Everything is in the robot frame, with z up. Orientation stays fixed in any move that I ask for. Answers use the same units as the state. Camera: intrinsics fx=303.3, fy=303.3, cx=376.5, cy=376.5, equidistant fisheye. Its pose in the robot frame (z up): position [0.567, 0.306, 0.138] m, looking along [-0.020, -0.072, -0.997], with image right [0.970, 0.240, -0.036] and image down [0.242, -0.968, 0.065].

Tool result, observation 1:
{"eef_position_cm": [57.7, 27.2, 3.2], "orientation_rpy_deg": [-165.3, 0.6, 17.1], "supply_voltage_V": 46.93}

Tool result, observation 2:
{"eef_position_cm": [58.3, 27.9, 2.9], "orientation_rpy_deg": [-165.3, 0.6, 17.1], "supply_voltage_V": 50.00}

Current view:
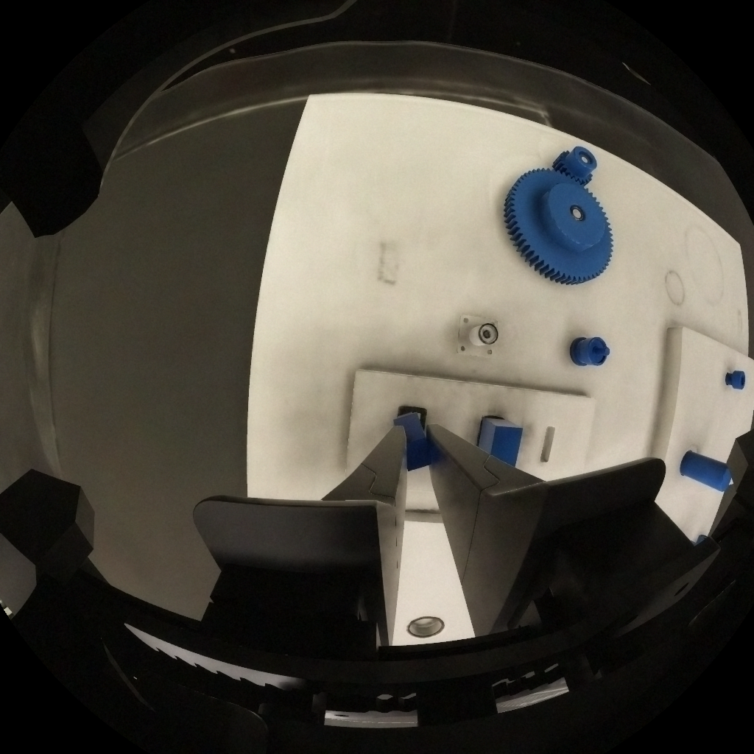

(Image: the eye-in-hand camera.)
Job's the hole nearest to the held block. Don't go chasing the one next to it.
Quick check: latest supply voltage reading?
50.00 V
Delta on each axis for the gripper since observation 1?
[0.6, 0.7, -0.3]
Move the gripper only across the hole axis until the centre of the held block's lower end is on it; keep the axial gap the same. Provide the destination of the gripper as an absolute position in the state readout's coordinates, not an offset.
[58.2, 27.9, 2.9]
